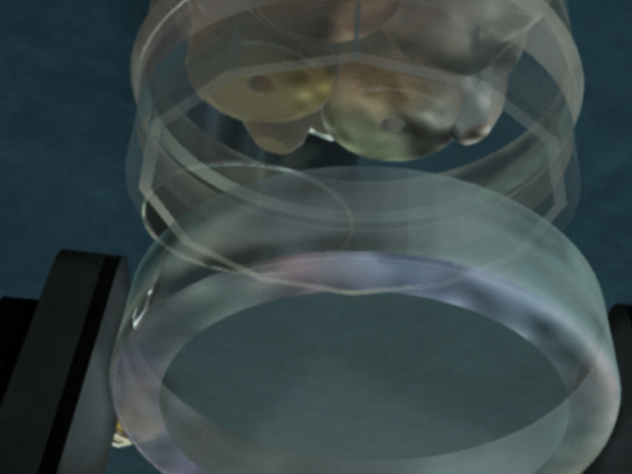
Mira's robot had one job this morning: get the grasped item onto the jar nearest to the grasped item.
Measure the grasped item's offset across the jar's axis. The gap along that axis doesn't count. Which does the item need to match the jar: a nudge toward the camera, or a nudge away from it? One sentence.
It needs a nudge toward the camera.
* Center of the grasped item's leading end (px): (366, 338)
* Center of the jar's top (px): (347, 198)
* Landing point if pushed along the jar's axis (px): (368, 250)
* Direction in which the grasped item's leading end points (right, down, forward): [0.02, -0.66, 0.75]
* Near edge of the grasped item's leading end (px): (374, 166)

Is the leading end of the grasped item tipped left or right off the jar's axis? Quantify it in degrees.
1° right
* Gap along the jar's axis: 1.19 cm

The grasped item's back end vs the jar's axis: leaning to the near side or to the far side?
Near side

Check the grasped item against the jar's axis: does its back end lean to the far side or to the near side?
Near side
